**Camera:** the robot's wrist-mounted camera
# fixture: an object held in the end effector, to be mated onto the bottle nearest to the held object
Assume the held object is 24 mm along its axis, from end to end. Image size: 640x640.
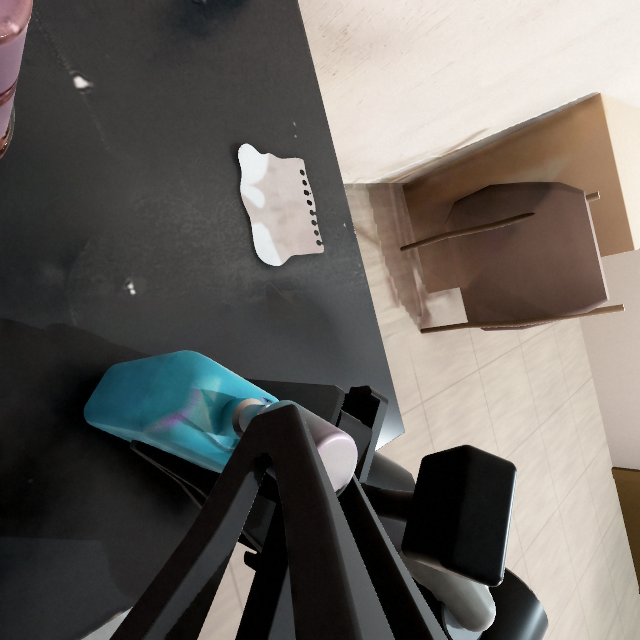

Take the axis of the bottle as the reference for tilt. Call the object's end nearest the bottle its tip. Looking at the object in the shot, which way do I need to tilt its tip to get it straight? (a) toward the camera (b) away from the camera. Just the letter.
b
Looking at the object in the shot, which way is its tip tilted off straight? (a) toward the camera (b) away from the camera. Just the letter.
a
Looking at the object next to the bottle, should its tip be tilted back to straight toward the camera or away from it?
Its tip should be tilted back away from the camera.
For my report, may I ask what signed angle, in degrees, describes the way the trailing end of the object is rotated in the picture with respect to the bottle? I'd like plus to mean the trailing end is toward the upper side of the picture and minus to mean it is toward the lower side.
-19.2°
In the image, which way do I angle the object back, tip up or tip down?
Tip down
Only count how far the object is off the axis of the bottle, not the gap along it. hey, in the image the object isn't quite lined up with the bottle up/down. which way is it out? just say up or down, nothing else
down
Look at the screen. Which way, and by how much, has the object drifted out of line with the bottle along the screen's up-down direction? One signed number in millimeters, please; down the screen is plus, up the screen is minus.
+3.4 mm
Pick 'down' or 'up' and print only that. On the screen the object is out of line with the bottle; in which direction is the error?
down
